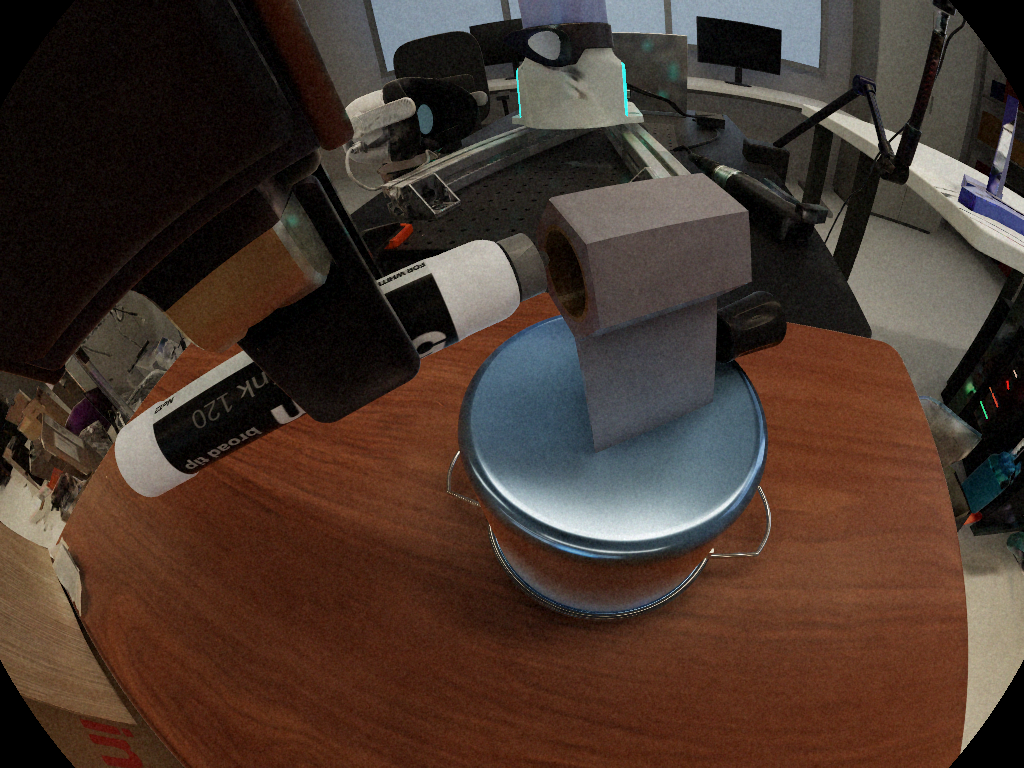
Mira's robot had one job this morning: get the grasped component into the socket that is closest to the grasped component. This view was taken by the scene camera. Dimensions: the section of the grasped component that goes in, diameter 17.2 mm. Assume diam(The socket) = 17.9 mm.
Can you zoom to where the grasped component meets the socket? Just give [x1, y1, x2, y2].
[310, 30, 640, 360]
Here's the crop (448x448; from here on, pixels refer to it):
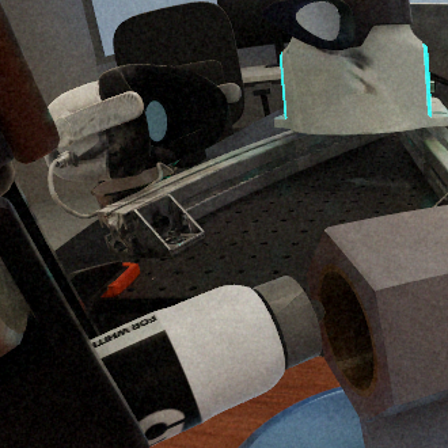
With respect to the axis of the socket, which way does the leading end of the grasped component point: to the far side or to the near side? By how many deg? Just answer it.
3 degrees to the far side
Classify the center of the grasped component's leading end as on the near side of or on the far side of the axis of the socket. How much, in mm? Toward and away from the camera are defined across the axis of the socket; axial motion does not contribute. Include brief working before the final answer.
Leading end at (323, 307), socket at (345, 331)
Gap along the axis ≈ 1.0 mm
Pushed straight in, it lands at (329, 305)
Its miss has a component of 8.1 px to the far side
Scale that way ≈ 2.19 px/mm
Offset = 8.1 / 2.19 = 3.7 mm
So: 3.7 mm to the far side
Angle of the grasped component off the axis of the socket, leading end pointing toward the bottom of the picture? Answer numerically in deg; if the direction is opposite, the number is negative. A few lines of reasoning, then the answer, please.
Leading end at (323, 307)
30 mm back along its center line: (134, 387)
If it were straight, that would be at (127, 368)
The difference has a component of 20.3 px toward the bottom of the picture
At about 7.04 px/mm, that's 20.3 / 7.04 = 2.9 mm
Its rear end leans asin(2.9 / 30) = 6° that way, so its leading end points toward the top of the picture
So: -6
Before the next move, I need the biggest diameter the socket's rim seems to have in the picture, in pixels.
124
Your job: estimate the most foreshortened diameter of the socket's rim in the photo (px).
41
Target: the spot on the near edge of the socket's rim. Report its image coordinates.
(368, 326)
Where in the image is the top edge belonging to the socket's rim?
(327, 271)
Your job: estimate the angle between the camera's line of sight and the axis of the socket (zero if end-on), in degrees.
71
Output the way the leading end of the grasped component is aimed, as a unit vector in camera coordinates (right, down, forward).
[0.89, -0.42, 0.15]
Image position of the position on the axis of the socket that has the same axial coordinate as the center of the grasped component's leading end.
(339, 332)
